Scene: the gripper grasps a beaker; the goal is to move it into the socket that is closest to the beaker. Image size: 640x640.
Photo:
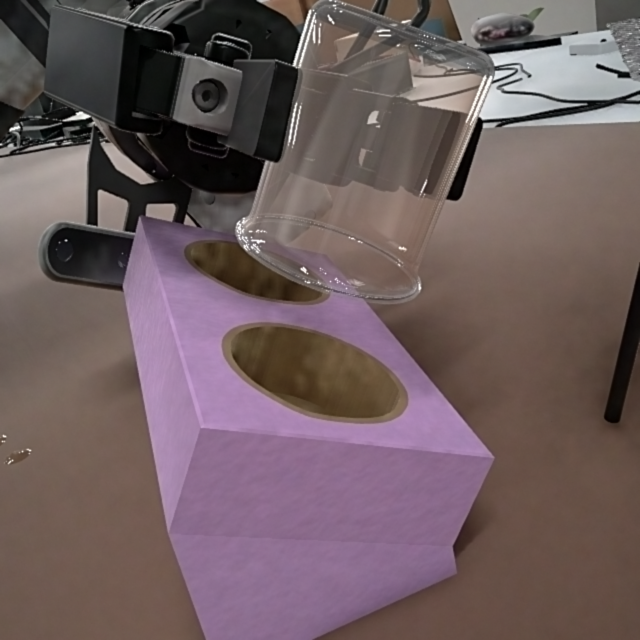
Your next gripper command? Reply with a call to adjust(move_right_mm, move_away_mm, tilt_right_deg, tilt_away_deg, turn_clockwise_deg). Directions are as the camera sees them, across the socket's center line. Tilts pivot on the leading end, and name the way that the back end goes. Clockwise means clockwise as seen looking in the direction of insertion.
adjust(6.7, 9.3, 0, 2, 0)

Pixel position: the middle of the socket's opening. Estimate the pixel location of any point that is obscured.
[315, 369]

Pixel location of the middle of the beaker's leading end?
[327, 260]

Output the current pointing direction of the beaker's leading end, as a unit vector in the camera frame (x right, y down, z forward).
[-0.31, 0.87, 0.39]

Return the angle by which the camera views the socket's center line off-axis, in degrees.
66

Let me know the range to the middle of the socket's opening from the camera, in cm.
21.2 cm

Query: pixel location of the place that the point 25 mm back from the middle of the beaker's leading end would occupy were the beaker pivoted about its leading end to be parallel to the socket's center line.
[359, 166]

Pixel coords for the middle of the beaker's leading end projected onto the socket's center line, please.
[355, 259]

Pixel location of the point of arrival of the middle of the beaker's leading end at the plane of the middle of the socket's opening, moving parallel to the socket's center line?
[288, 374]

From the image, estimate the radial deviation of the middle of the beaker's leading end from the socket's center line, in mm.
11.4
